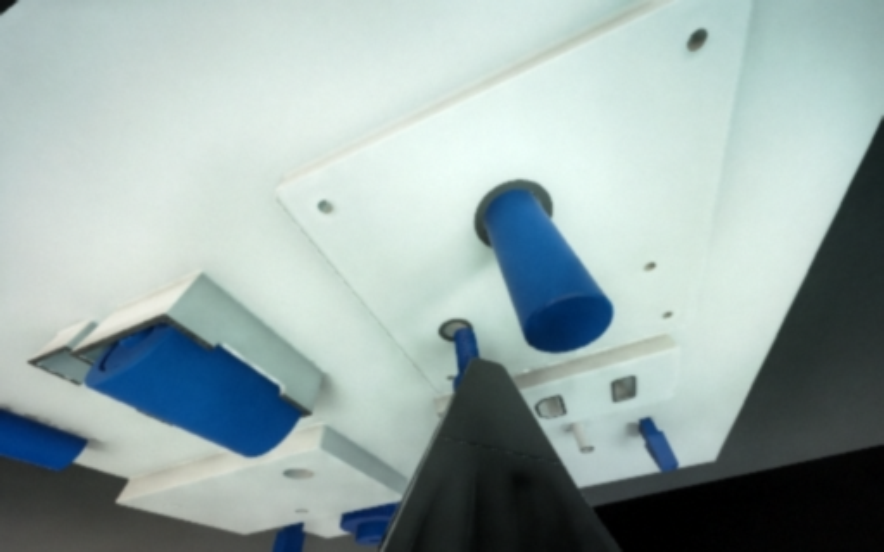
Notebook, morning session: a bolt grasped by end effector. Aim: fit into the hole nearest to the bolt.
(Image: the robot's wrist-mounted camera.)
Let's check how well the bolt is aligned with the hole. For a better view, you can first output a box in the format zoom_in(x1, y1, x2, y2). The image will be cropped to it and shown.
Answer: zoom_in(350, 270, 530, 450)
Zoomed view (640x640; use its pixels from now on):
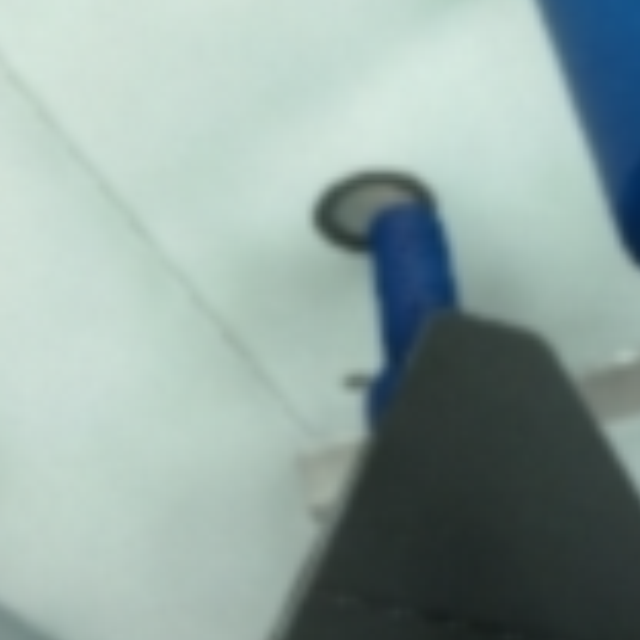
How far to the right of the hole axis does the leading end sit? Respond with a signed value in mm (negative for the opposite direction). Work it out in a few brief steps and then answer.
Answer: Leading end at (406, 228), hole at (375, 213)
Gap along the axis ≈ 0.7 mm
Pushed straight in, it lands at (405, 223)
Its miss has a component of 28.4 px to the right
Scale that way ≈ 9.4 px/mm
Offset = 28.4 / 9.4 = 3.0 mm
So: 3.0
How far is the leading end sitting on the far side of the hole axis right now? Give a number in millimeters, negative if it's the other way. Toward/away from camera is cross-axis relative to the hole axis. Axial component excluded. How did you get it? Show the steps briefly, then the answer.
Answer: Leading end at (406, 228), hole at (375, 213)
Gap along the axis ≈ 0.7 mm
Pushed straight in, it lands at (405, 223)
Its miss has a component of 14.0 px further from the camera
Scale that way ≈ 6.15 px/mm
Offset = 14.0 / 6.15 = 2.3 mm
So: 2.3
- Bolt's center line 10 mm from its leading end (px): (418, 303)
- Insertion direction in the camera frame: [-0.07, -0.63, 0.78]
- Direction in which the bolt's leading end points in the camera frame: [-0.06, -0.58, 0.81]
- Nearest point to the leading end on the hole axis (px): (375, 218)
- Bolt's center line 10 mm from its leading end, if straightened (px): (418, 307)
